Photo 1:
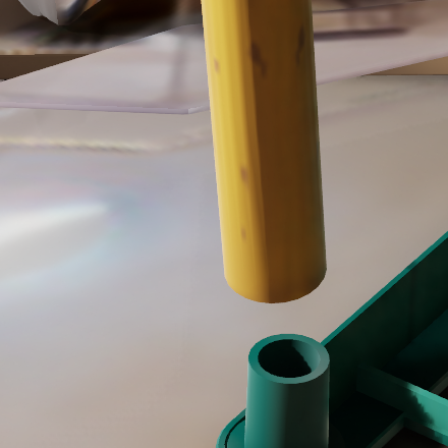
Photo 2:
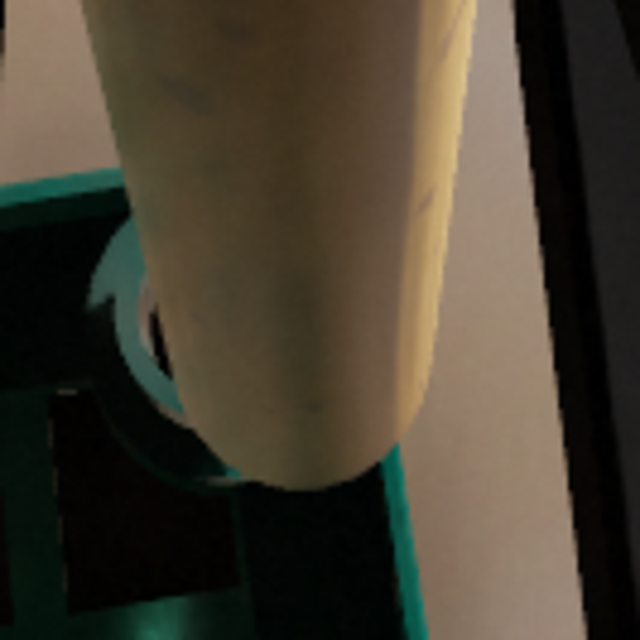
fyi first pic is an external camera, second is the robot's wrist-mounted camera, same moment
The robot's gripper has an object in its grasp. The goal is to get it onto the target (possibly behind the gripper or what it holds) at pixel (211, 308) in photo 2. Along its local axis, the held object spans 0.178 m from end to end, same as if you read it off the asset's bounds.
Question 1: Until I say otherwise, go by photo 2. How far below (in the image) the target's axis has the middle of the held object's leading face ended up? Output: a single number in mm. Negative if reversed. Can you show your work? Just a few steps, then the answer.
Bottom at [300, 341], target at [211, 308]
Gap along the axis ≈ 16.0 mm
Pushed straight on, it lands at [300, 353]
Its miss has a component of 45.5 px down in the image
Scale that way ≈ 14.07 px/mm
Offset = 45.5 / 14.07 = 3.2 mm
Final answer: 3.2
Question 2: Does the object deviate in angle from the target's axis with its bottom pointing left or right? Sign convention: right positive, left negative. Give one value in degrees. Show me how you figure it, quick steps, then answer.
Bottom at [300, 341]
50 mm back along its center line: [291, 187]
If it were straight, that would be at [298, 292]
The difference has a component of 7.1 px left
At about 16.41 px/mm, that's 7.1 / 16.41 = 0.4 mm
Its top leans asin(0.4 / 50) = 0° that way
Final answer: 0
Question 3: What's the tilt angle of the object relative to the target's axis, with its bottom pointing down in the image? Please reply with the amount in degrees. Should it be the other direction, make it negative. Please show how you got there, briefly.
Bottom at [300, 341]
50 mm back along its center line: [291, 187]
If it were straight, that would be at [298, 292]
The difference has a component of 105.5 px up in the image
At about 18.08 px/mm, that's 105.5 / 18.08 = 5.8 mm
Its top leans asin(5.8 / 50) = 7° that way, so its bottom points down in the image
Final answer: 7
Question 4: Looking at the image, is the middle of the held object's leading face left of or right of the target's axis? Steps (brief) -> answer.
Bottom at [300, 341], target at [211, 308]
Gap along the axis ≈ 16.0 mm
Pushed straight on, it lands at [300, 353]
Its miss has a component of 89.0 px right
Scale that way ≈ 12.6 px/mm
Offset = 89.0 / 12.6 = 7.1 mm
Final answer: right
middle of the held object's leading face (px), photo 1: [275, 268]
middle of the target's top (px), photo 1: [288, 358]
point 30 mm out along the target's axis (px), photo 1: [292, 231]
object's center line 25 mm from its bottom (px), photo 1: [268, 168]
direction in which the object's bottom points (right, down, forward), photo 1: [0.02, 0.72, 0.69]
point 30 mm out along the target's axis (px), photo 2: [200, 279]
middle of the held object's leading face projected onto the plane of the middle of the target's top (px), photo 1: [273, 335]
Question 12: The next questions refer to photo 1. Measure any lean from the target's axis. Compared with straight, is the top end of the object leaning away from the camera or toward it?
Toward
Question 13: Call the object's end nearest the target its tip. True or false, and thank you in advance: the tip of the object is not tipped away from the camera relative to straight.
False
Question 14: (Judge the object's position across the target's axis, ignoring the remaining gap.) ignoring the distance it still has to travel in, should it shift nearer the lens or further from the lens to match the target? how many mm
nearer the lens, 7.1 mm
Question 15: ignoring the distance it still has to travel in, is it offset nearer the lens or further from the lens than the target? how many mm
further from the lens, 7.1 mm
